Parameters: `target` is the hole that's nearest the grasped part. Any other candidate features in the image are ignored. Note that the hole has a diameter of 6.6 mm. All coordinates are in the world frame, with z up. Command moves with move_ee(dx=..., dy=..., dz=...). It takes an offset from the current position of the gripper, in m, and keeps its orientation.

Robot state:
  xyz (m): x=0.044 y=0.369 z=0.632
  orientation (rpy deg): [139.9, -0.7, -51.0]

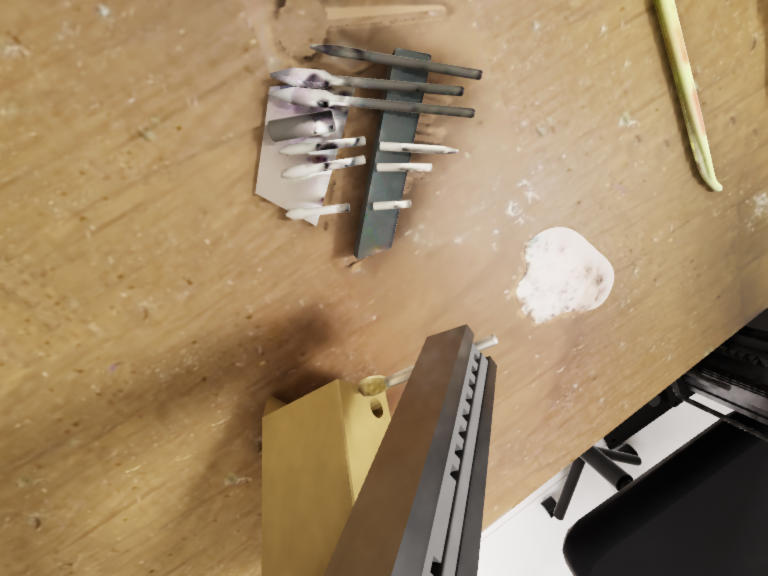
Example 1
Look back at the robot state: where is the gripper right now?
x=0.044 y=0.369 z=0.632
